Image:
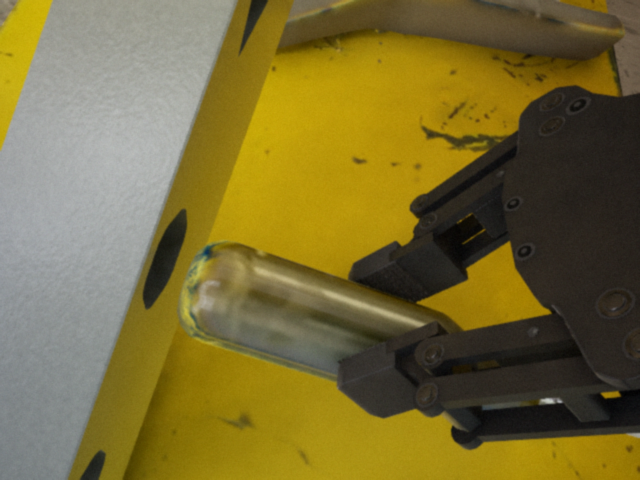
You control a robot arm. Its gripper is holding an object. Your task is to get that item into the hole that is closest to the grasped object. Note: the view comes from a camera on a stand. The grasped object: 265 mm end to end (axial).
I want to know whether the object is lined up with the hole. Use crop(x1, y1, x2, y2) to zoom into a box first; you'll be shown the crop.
crop(30, 10, 390, 370)
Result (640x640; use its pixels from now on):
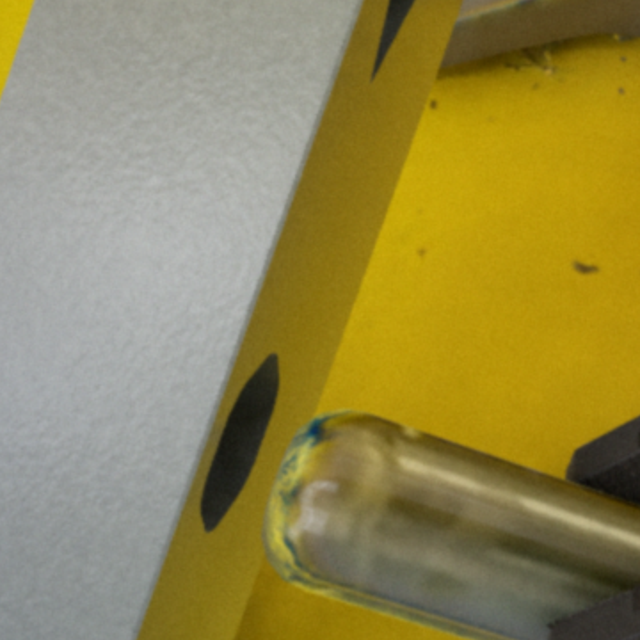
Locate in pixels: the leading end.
(275, 480)
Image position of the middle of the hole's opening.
(242, 442)
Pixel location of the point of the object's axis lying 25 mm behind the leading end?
(434, 532)
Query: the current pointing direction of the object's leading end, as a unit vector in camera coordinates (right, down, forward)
[-0.93, -0.32, -0.17]
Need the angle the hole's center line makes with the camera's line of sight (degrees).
77.8
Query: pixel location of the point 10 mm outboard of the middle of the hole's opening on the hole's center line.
(303, 464)
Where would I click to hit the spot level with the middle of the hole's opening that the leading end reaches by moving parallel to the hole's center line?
(225, 462)
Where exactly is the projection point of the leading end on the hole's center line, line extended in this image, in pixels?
(289, 459)
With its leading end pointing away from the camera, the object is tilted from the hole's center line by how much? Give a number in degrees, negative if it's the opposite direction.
-9.0
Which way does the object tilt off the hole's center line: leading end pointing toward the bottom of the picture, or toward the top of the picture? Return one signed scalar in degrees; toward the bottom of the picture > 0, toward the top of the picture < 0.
2.0
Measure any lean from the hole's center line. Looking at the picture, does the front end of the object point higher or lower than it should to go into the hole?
lower
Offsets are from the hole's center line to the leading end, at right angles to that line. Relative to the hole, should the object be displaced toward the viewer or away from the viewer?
Away from the viewer
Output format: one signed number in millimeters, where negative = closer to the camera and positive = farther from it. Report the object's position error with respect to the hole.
-5.5
